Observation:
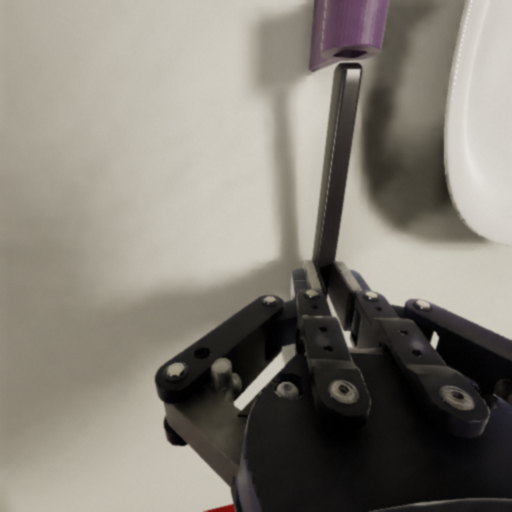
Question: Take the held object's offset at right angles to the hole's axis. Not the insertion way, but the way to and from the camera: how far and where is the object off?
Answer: 3 mm too far from the camera

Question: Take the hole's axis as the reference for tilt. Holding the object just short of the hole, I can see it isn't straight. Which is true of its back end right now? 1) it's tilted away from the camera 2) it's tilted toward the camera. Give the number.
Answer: 1
